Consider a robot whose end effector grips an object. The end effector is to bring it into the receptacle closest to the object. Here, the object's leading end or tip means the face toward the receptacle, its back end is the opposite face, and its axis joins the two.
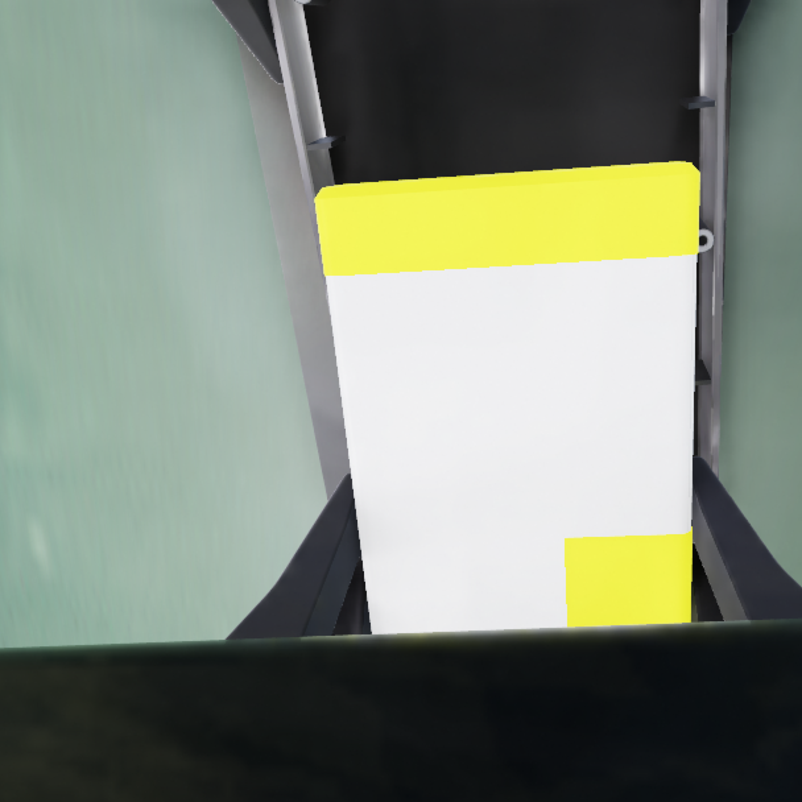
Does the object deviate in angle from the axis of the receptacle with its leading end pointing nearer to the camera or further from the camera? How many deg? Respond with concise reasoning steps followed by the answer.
If it were straight, the object would be seen about 26° from end-on
It's seen about 20° from end-on
Its back end leans 26 - 20 = 6° nearer to the camera, so its leading end points further from the camera
Answer: Further, 6°
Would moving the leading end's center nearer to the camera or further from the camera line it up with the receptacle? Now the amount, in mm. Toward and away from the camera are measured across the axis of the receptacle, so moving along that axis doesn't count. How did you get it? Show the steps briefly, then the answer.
Leading end at (524, 477), receptacle at (529, 389)
Gap along the axis ≈ 29.0 mm
Pushed straight in, it lands at (529, 417)
Its miss has a component of 27.8 px further from the camera
Scale that way ≈ 4.41 px/mm
Offset = 27.8 / 4.41 = 6.3 mm
Answer: Nearer, 6.3 mm
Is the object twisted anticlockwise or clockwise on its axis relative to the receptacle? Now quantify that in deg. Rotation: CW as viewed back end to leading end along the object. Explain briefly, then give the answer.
Across its leading end, its midline runs from (375, 483) to (678, 472)
Matched to the receptacle, that would run from (376, 488) to (678, 467)
So it's rolled about 2° clockwise
Answer: Clockwise, 2°
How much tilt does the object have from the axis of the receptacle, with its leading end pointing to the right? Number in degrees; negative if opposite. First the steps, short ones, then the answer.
Leading end at (524, 477)
10 mm back along its center line: (523, 497)
If it were straight, that would be at (523, 503)
The difference has a component of 0.4 px to the left
At about 5.71 px/mm, that's 0.4 / 5.71 = 0.1 mm
Its back end leans asin(0.1 / 10) = 1° that way, so its leading end points to the right
Answer: 1
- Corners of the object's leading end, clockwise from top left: (340, 184), (682, 160), (674, 716), (404, 720)
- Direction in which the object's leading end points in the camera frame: [0.07, -0.37, 0.93]
